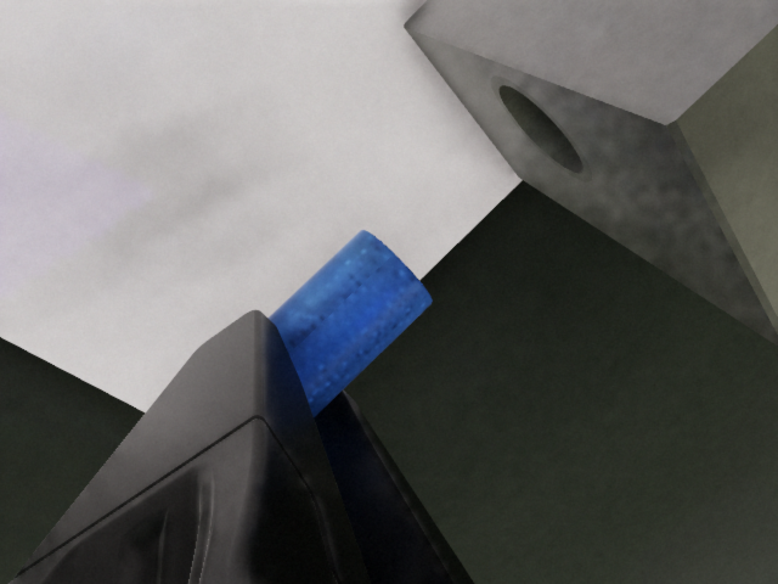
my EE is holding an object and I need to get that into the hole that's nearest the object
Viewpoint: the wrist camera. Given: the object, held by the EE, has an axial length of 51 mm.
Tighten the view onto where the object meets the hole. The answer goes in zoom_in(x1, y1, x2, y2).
zoom_in(280, 90, 710, 520)
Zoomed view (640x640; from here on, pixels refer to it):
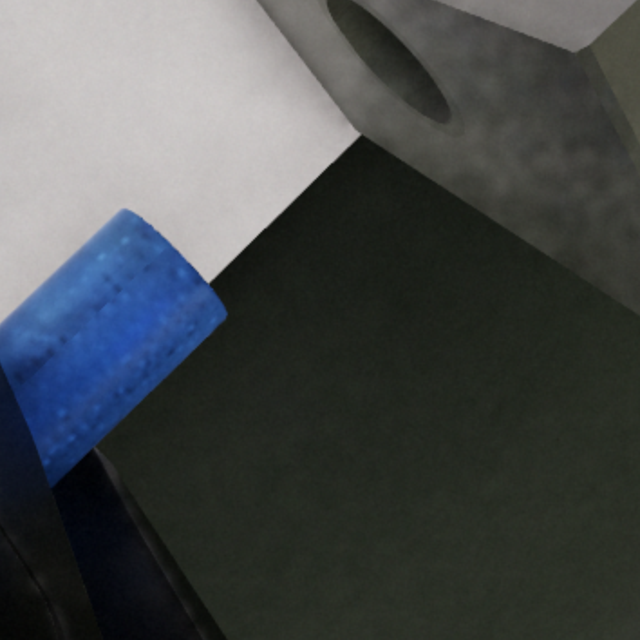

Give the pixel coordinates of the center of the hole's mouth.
(387, 60)

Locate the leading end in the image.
(179, 258)

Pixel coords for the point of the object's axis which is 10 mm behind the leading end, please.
(104, 330)

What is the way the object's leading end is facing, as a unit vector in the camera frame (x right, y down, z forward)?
[0.72, -0.69, 0.09]

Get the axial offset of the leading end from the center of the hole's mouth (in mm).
27.1

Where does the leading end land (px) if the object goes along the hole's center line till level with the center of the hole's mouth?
(386, 57)

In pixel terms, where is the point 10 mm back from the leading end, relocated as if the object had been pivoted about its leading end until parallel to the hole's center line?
(105, 329)

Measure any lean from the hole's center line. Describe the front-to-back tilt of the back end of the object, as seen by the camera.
Leaning toward the camera

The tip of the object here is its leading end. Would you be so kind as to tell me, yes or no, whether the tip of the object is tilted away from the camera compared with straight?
Yes
